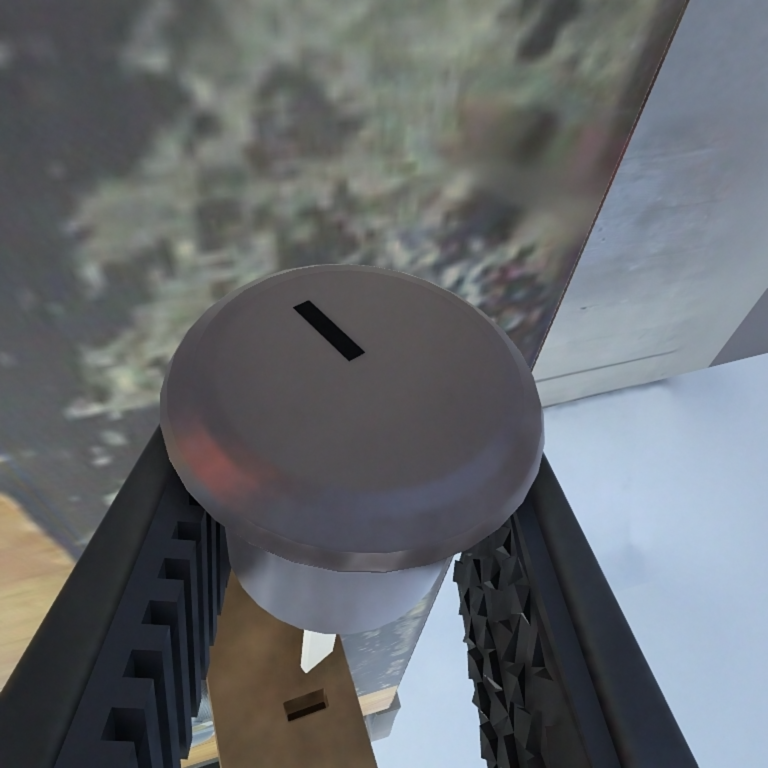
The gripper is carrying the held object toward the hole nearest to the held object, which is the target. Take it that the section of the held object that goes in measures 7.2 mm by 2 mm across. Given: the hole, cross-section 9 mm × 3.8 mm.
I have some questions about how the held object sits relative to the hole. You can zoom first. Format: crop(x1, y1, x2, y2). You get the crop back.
crop(210, 580, 380, 750)
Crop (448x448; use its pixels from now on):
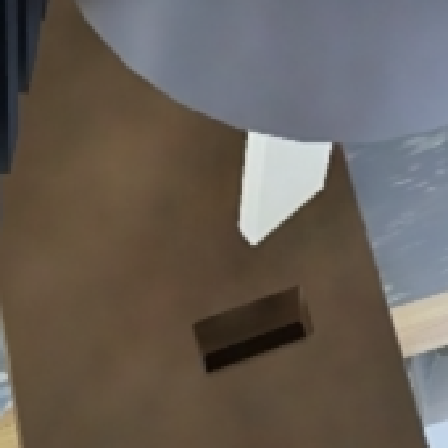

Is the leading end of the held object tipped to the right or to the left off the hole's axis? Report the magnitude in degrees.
3° left

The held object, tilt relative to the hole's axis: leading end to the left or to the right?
Left

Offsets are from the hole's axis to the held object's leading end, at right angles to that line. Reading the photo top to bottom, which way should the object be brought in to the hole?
Toward the bottom

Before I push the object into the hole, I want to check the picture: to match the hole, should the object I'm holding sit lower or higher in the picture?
lower

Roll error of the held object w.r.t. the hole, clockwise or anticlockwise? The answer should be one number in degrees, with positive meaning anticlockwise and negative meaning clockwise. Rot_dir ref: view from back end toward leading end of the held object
+22

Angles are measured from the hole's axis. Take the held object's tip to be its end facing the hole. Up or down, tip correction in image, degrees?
Up 4°

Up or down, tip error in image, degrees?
Down 4°

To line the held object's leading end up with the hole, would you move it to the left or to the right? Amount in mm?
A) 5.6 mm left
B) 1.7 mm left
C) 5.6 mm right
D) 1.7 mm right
B

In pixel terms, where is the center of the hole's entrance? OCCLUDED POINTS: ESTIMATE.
(253, 328)

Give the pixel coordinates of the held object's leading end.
(281, 206)

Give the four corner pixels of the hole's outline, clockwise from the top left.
(191, 323), (301, 283), (315, 333), (203, 375)

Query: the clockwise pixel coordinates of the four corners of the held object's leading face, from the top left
(237, 226), (309, 167), (324, 187), (252, 247)

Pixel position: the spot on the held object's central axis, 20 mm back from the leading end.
(295, 120)

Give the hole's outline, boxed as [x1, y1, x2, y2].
[191, 283, 315, 375]

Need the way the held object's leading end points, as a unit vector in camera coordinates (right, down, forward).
[-0.13, 0.65, 0.75]

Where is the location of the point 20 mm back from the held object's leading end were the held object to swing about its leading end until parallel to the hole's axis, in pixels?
(278, 141)

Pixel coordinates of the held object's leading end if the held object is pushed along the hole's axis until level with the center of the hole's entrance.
(281, 216)

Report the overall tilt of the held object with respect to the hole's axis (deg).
5

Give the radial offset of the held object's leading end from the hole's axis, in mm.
8.3
